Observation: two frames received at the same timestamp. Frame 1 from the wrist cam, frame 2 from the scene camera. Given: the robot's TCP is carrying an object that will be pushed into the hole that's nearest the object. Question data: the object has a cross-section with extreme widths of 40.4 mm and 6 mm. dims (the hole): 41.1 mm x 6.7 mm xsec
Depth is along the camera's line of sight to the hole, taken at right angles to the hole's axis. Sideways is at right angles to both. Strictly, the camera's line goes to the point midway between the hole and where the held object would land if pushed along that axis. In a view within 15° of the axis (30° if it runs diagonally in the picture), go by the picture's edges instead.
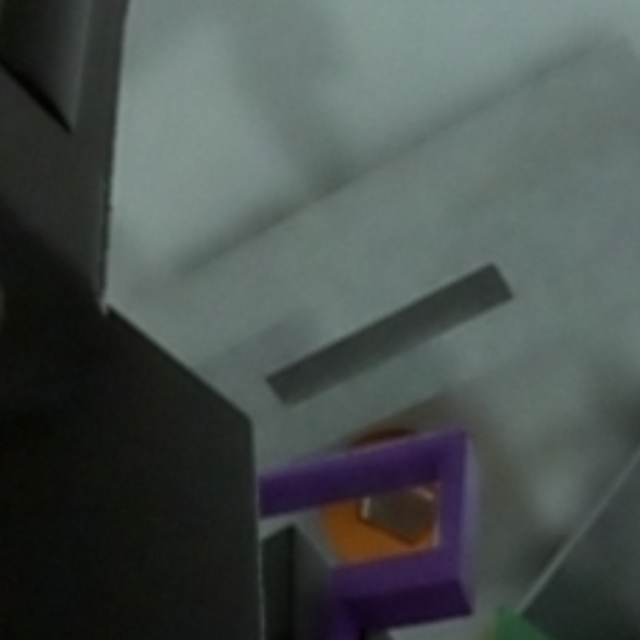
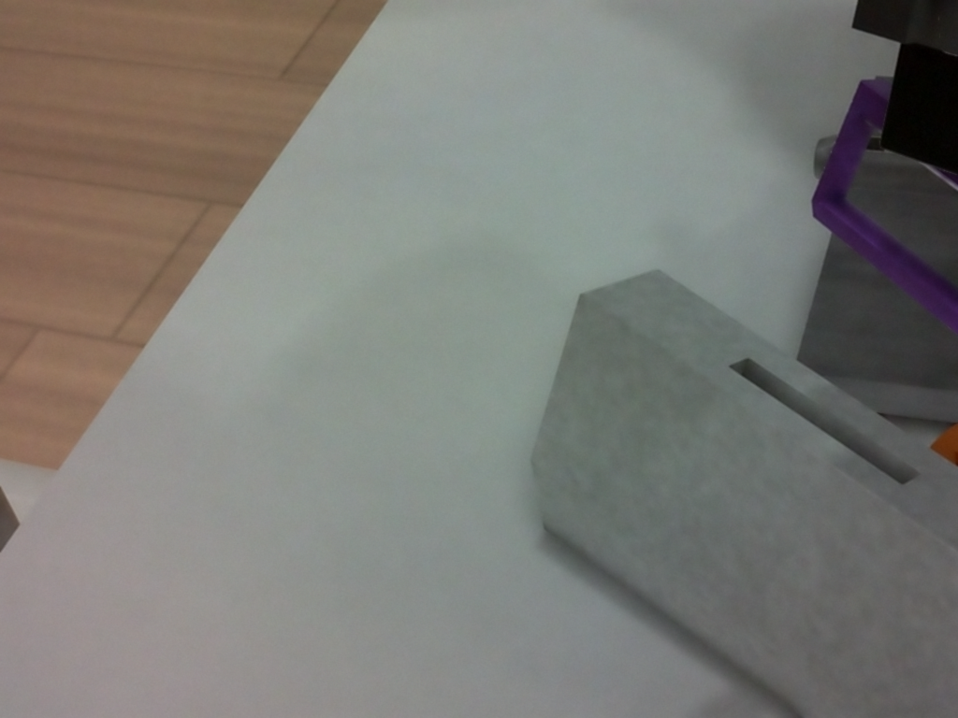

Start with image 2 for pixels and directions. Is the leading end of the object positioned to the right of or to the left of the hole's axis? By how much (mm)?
1.8 mm right
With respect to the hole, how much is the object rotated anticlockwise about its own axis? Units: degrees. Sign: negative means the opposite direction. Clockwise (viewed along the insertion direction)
-12
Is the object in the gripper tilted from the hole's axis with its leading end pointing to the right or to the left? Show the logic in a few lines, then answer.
Leading end at [891, 274]
20 mm back along its center line: [937, 173]
If it were straight, that would be at [933, 172]
The difference has a component of 3.9 px to the right
At about 6.16 px/mm, that's 3.9 / 6.16 = 0.6 mm
Its back end leans asin(0.6 / 20) = 2° that way, so its leading end points to the left
Final answer: left
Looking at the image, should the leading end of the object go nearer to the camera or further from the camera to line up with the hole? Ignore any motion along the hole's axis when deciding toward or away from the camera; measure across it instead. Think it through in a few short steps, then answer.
Image 2: leading end at [891, 274], hole at [822, 418]
Image 1: leading end at [318, 469], hole at [385, 339]
Let g be the gap along the axis, d the offset away from image 2's camera, and s the offset to the right in image 2
s ≈ 1.8 mm
In image 2 it looks 27.4 mm out along the axis: 0.87 g + 0.5 d = 27.4
In image 1 it looks -6.3 mm across the axis (right is positive): 0.88 d - 0.47 s = -6.3
Solving: g = 35.1 mm, d = -6.2 mm
Final answer: further
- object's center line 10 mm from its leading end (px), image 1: [306, 523]
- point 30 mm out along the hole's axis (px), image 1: [370, 459]
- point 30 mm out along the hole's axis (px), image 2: [877, 281]
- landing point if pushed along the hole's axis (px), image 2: [825, 437]
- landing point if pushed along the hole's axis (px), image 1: [345, 326]
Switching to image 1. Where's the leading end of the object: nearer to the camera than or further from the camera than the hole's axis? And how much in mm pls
1.1 mm nearer
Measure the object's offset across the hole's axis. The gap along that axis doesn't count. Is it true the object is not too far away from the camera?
Yes
